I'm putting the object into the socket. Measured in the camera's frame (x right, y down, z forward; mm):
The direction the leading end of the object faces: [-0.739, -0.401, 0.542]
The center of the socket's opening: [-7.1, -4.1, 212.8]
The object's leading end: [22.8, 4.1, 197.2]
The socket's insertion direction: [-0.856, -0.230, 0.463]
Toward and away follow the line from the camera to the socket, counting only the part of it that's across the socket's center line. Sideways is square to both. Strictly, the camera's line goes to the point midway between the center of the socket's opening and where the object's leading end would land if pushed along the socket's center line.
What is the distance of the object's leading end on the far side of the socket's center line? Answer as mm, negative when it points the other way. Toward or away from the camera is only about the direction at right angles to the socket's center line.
0

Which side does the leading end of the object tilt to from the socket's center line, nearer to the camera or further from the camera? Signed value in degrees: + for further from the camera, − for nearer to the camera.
6.1

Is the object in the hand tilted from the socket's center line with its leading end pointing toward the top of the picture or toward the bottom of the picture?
up
